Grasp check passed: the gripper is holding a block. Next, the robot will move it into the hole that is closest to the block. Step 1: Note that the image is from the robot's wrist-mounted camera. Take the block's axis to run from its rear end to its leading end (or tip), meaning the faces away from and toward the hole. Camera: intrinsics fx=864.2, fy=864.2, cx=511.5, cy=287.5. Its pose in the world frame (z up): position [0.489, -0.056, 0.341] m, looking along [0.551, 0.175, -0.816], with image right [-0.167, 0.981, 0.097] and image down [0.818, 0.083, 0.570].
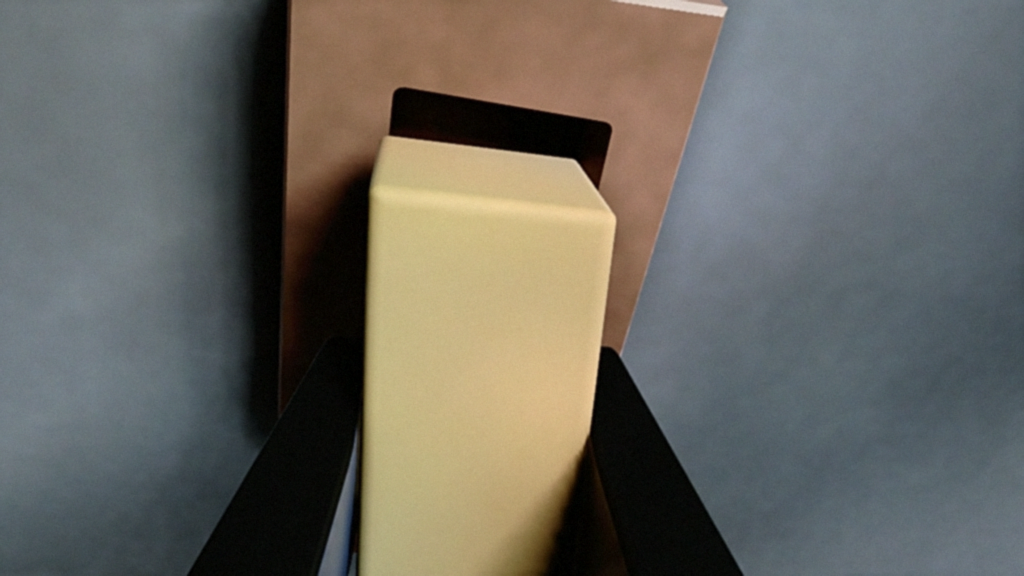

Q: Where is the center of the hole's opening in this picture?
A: (471, 325)

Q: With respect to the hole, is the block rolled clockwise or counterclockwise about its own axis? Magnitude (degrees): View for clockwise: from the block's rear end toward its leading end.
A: 3° counterclockwise

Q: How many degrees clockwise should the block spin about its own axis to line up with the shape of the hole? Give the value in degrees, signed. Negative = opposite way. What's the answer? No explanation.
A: 3

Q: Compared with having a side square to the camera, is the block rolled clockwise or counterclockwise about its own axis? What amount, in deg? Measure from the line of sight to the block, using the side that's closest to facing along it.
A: 9° clockwise

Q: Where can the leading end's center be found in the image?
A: (464, 384)

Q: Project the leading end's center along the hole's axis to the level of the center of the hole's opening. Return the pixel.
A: (460, 325)

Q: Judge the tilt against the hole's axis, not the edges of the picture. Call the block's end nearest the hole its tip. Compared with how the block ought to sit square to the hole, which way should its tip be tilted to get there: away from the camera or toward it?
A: Toward it

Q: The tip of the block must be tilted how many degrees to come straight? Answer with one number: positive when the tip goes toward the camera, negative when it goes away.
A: +13°

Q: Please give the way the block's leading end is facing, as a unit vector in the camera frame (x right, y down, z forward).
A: [-0.10, -0.37, 0.92]

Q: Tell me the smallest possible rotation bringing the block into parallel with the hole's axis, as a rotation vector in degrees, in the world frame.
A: [-2, 13, 0]

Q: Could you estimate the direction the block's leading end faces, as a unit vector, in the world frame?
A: [0.22, 0.04, -0.97]

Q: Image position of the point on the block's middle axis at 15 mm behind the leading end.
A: (471, 451)

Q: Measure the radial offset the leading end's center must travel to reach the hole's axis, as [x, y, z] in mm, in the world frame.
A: [-0.1, 1.6, 0.0]

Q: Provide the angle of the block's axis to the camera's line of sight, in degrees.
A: 28

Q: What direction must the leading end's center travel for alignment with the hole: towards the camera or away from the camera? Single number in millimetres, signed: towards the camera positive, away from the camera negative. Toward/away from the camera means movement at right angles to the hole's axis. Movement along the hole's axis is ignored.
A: -0.2

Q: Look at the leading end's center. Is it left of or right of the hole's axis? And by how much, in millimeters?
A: 1.5 mm left

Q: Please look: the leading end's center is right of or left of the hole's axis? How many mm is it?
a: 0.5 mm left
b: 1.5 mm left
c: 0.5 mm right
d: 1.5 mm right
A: b

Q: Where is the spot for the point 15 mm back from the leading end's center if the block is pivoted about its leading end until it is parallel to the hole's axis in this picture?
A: (472, 476)

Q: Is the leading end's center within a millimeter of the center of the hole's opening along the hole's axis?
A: no

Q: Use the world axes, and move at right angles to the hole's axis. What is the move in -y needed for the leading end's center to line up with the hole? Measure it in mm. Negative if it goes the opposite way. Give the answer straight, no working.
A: -1.6
